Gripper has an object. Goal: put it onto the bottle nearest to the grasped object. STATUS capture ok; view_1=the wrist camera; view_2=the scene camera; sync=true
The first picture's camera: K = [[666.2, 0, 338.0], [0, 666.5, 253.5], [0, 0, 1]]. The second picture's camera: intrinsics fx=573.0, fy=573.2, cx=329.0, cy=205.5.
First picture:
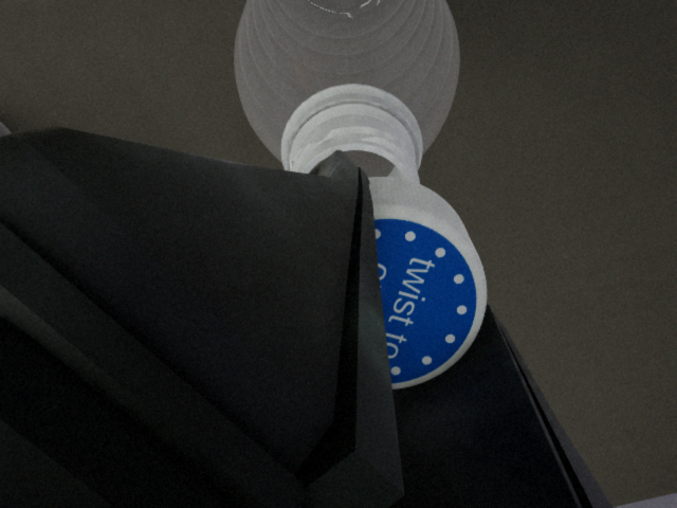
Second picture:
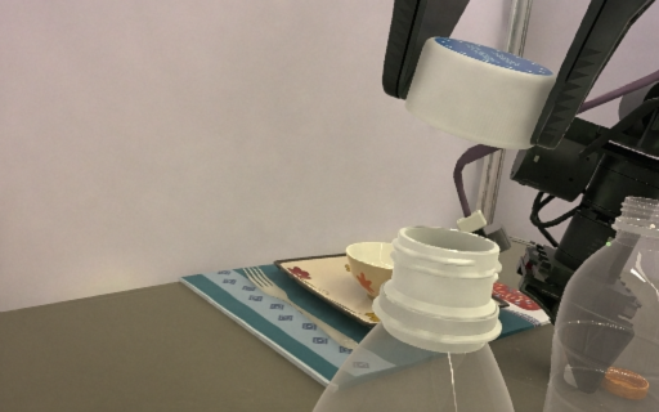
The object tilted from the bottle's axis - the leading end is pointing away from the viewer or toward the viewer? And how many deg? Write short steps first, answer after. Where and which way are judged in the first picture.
If it were straight, the object would be seen about 38° from end-on
It's seen about 22° from end-on
Its back end leans 38 - 22 = 16° toward the viewer, so its leading end points away from the viewer
Answer: Away, 16°
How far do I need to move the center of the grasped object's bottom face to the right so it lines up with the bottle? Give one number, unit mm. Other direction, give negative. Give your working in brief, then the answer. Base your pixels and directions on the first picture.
Leading end at (380, 265), bottle at (354, 198)
Gap along the axis ≈ 28.7 mm
Pushed straight on, it lands at (369, 178)
Its miss has a component of 17.1 px to the right
Scale that way ≈ 4.94 px/mm
Offset = 17.1 / 4.94 = 3.5 mm
Answer: -3.5
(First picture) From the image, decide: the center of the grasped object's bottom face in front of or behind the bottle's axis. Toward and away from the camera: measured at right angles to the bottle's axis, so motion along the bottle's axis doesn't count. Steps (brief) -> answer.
The first picture: leading end at (380, 265), bottle at (354, 198)
The second picture: leading end at (468, 122), bottle at (448, 237)
Let g be the gap along the axis, d the offset away from the first picture's camera, and s the offset to the right in the first picture
s ≈ 3.5 mm
In the first picture it looks 11.4 mm out along the axis: 0.53 g + 0.85 d - 0.02 s = 11.4
In the second picture it looks 26.7 mm out along the axis: 0.97 g + 0.17 d - 0.15 s = 26.7
Solving: g = 28.9 mm, d = -4.5 mm
Answer: In front
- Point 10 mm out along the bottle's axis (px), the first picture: (356, 226)
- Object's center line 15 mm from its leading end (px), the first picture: (385, 303)
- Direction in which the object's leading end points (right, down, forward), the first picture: [0.00, -0.35, 0.94]
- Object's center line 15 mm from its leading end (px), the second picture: (491, 57)
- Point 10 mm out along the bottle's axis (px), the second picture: (454, 198)
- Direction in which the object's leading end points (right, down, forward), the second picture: [-0.23, 0.87, 0.43]
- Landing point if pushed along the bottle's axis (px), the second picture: (449, 243)
